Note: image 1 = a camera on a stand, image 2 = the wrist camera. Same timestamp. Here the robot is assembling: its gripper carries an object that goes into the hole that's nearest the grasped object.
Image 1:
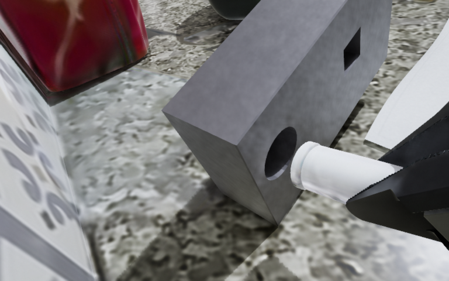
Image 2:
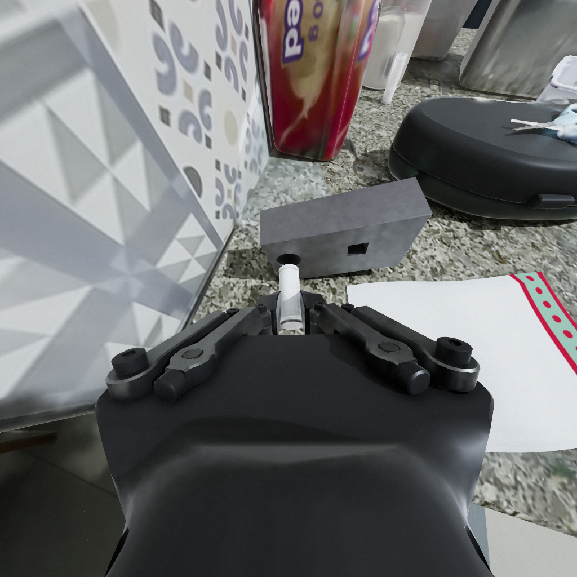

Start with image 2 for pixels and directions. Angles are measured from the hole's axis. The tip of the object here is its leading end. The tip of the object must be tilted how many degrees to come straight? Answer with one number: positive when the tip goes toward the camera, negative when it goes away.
+10°
